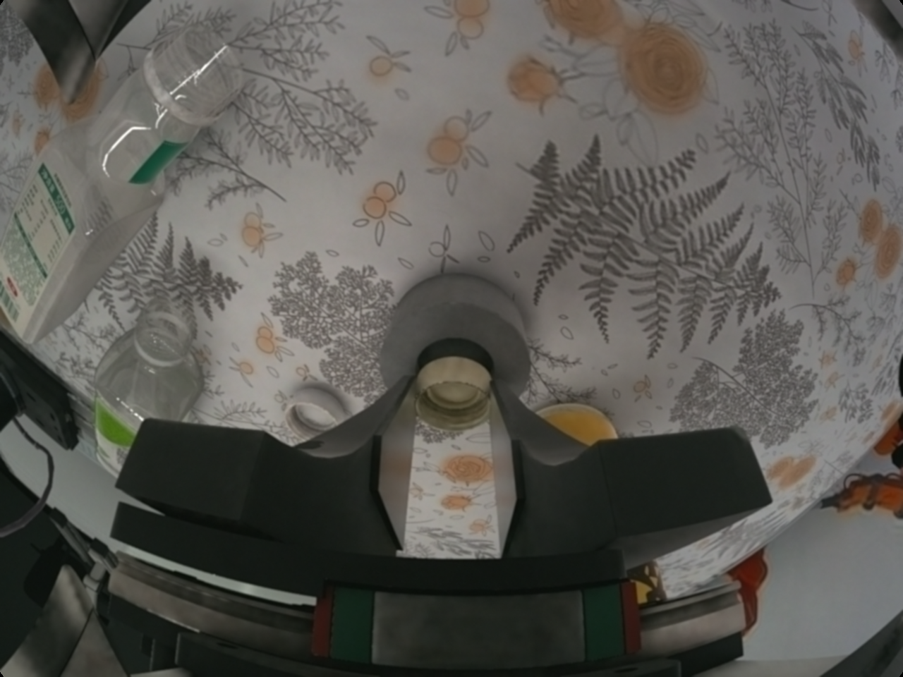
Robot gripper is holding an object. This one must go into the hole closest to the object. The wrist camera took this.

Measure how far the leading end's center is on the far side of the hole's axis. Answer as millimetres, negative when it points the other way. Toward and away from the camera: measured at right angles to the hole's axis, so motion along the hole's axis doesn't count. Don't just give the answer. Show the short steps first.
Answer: Leading end at (454, 383), hole at (454, 371)
Gap along the axis ≈ 4.2 mm
Pushed straight in, it lands at (454, 377)
Its miss has a component of 5.8 px away from the camera
Scale that way ≈ 1.94 px/mm
Offset = 5.8 / 1.94 = 3.0 mm
=> 3.0
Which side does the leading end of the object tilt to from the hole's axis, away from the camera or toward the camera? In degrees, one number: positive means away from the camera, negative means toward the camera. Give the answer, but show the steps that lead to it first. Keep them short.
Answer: Leading end at (454, 383)
10 mm back along its center line: (453, 402)
If it were straight, that would be at (453, 399)
The difference has a component of 2.8 px away from the camera
At about 1.95 px/mm, that's 2.8 / 1.95 = 1.4 mm
Its back end leans asin(1.4 / 10) = 8° that way, so its leading end points toward the camera
=> -8
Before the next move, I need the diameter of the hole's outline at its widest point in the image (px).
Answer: 80
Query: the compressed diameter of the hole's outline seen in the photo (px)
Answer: 64
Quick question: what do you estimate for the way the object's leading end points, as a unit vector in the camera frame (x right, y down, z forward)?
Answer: [0.03, -0.64, 0.76]
